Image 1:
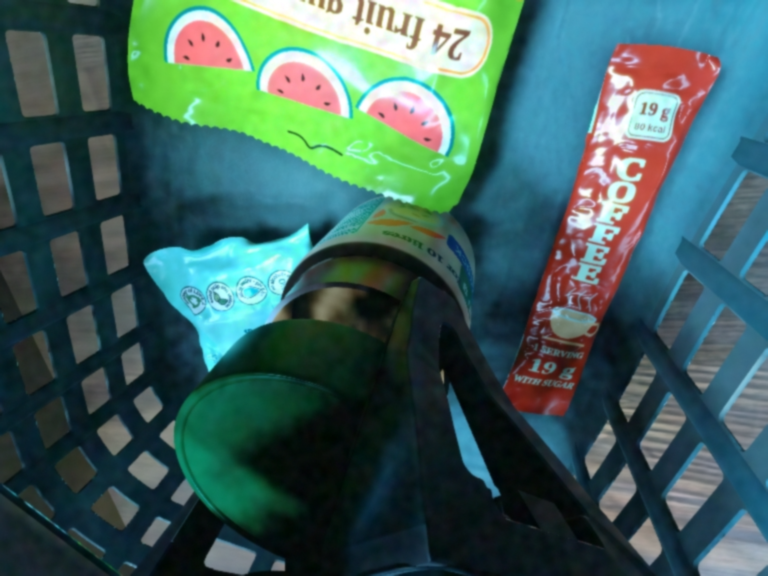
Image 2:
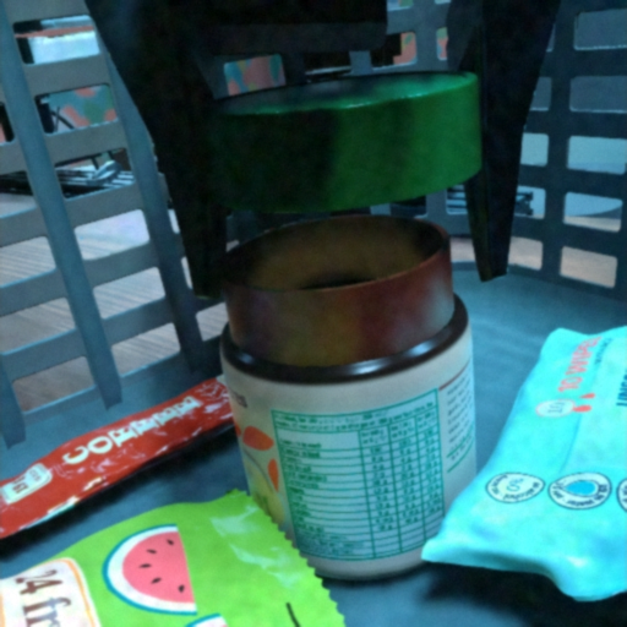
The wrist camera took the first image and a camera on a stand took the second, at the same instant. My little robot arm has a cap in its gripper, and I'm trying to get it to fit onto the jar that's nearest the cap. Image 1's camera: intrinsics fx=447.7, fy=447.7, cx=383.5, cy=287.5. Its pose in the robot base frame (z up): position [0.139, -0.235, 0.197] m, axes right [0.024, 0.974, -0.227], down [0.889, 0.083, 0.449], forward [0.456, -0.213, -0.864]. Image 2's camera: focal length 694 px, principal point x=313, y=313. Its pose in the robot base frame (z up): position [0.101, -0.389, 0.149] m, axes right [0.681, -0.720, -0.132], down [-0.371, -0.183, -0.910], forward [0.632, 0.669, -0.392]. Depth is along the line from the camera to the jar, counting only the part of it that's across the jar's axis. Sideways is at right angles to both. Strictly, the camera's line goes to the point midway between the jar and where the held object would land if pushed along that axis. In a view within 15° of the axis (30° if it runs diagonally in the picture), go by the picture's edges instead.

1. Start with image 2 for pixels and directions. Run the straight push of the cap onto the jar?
Not yet. Move the cap 4.8 mm left and 2.9 mm towards the camera. Then push it straight on.

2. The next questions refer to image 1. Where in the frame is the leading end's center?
x=328, y=423

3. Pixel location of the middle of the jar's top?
x=351, y=369

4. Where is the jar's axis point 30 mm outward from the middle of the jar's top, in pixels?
x=316, y=443

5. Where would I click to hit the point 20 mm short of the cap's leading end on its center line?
x=300, y=484

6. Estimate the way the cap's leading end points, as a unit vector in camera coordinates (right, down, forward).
[0.24, -0.46, 0.86]

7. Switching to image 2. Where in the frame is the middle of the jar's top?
x=332, y=248

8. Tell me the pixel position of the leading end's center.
x=342, y=175

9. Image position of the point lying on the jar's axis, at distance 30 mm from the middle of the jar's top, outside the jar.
x=317, y=128

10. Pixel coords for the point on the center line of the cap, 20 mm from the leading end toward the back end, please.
x=334, y=91

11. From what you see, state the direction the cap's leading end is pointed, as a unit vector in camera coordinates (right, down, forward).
[0.12, 0.91, 0.39]

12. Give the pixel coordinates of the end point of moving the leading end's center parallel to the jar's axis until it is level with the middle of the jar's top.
x=350, y=242

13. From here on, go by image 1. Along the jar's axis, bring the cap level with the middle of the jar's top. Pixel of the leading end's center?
x=347, y=382
